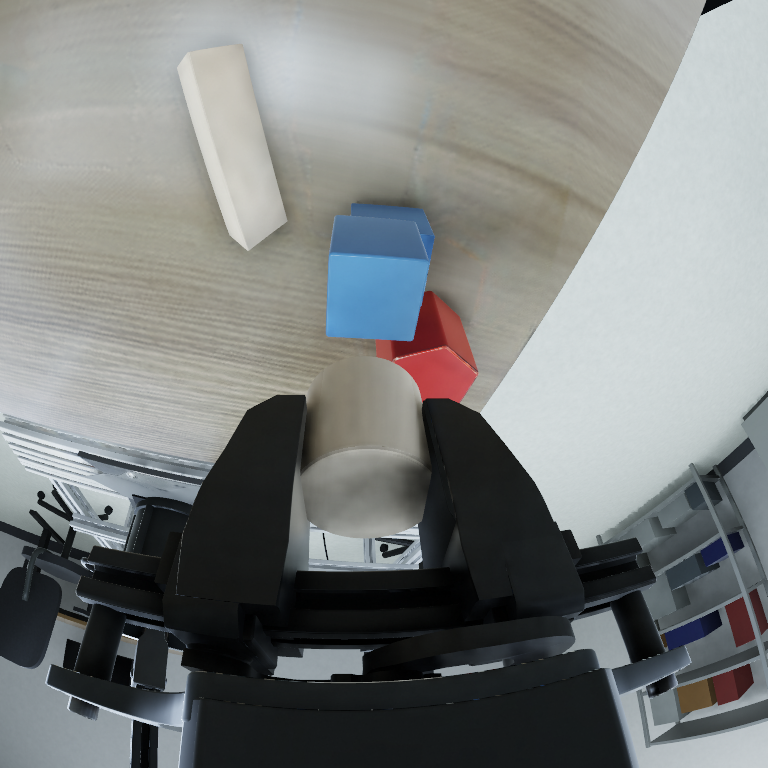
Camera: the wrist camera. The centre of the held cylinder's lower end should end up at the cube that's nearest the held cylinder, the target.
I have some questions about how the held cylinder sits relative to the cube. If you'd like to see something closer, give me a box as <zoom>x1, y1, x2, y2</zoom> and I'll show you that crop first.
<zoom>180, 170, 620, 610</zoom>
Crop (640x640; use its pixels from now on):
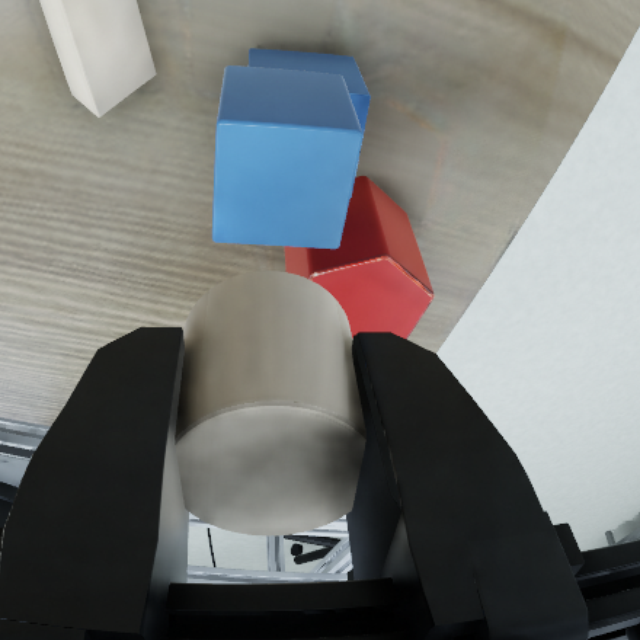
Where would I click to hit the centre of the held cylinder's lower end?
(267, 340)
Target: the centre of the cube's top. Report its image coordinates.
(283, 190)
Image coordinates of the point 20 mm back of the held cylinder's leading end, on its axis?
(269, 423)
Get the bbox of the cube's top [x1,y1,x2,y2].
[210, 119, 365, 251]
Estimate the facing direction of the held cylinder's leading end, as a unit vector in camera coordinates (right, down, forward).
[-0.06, -0.57, 0.82]
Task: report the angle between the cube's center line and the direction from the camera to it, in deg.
33
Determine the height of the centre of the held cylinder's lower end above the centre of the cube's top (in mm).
26.9
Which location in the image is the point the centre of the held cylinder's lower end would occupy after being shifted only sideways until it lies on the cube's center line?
(289, 283)
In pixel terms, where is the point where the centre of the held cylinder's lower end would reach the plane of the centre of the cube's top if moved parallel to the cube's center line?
(264, 244)
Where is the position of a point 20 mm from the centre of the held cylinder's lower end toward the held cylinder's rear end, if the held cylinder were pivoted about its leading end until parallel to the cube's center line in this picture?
(270, 438)
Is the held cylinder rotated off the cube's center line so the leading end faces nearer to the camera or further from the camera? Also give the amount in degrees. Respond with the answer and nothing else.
11 degrees further
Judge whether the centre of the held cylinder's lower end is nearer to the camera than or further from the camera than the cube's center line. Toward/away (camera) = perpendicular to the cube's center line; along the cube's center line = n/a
further
